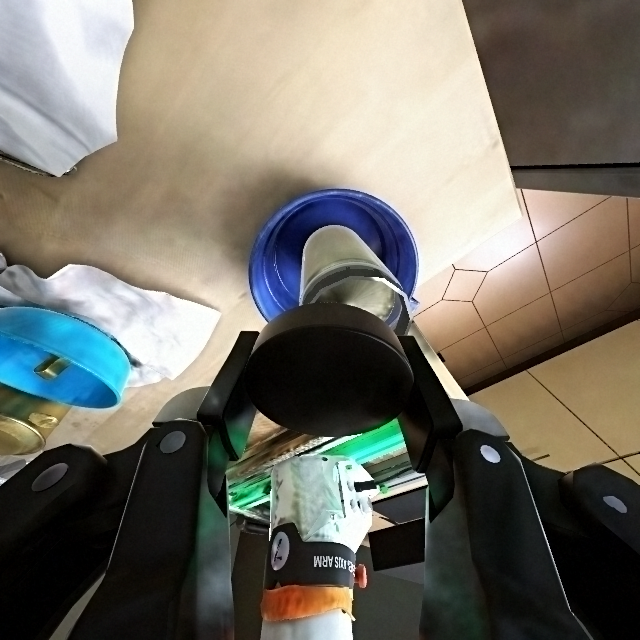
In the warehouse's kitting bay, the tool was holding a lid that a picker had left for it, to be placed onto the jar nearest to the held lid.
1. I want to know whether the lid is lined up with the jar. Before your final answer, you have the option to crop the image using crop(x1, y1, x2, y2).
crop(160, 250, 470, 560)
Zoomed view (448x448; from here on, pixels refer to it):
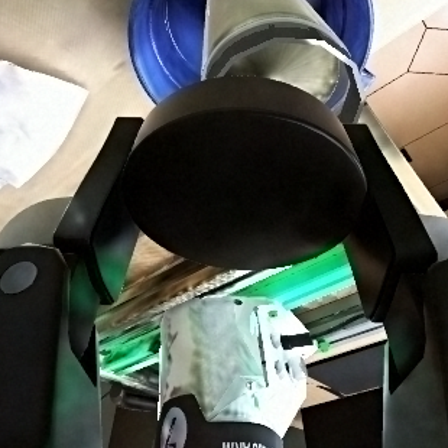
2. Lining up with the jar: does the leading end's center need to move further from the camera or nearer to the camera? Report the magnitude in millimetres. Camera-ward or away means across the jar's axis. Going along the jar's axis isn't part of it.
1 mm nearer
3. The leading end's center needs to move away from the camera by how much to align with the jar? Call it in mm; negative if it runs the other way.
-1
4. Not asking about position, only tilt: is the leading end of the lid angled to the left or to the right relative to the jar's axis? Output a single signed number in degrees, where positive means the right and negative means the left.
3
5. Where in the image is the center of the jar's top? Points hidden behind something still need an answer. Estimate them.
(284, 112)
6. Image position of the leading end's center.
(242, 164)
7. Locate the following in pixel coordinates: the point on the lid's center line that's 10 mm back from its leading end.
(242, 196)
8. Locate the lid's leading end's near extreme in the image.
(220, 72)
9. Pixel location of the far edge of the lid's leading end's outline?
(258, 229)
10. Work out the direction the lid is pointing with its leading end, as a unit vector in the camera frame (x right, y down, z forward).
[0.02, -0.55, 0.84]
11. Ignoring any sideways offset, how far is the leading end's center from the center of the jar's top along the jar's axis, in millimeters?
17 mm
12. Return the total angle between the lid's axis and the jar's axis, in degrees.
3
